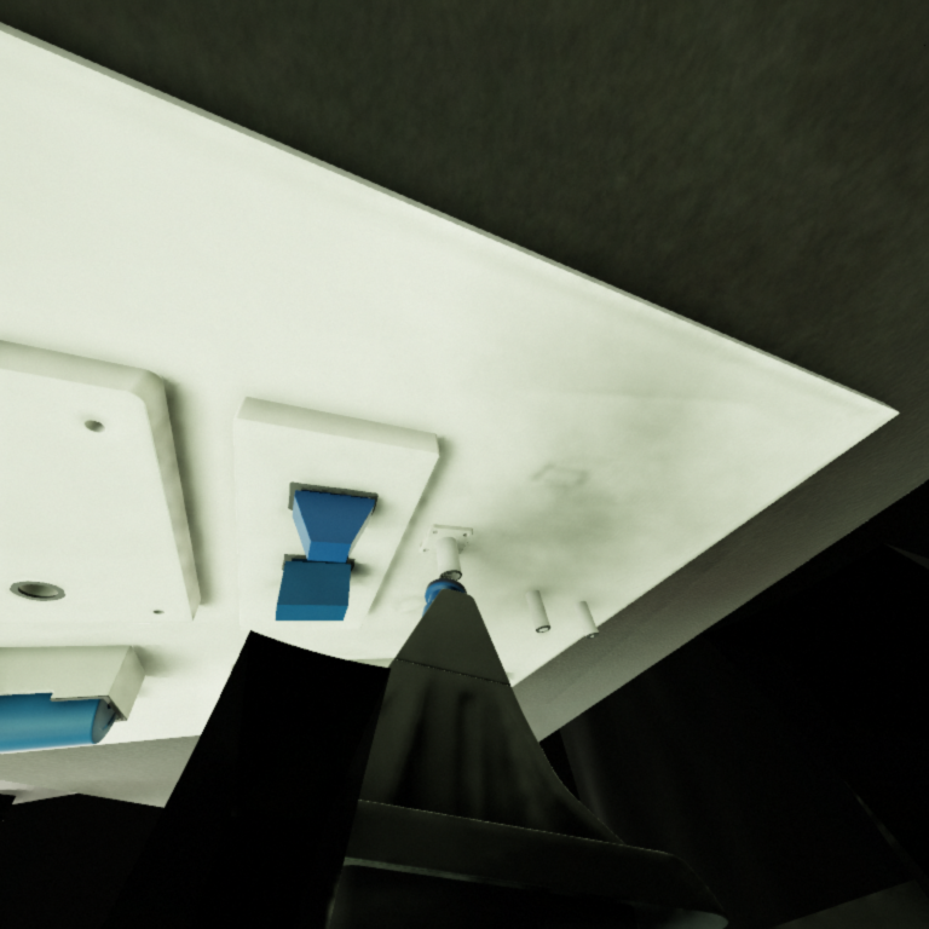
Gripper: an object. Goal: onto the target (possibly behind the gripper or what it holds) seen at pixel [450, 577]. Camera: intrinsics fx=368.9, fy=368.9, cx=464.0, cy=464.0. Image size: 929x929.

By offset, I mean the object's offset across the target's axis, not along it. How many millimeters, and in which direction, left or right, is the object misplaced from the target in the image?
2 mm, left

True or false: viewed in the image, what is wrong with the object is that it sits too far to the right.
False

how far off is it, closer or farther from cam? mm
closer, 3 mm

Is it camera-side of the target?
Yes.

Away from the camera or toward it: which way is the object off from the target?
toward

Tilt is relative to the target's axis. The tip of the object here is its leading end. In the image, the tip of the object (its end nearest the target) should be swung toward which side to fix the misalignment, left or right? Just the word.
left

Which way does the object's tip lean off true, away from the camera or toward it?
Away

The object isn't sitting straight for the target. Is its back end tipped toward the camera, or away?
Toward
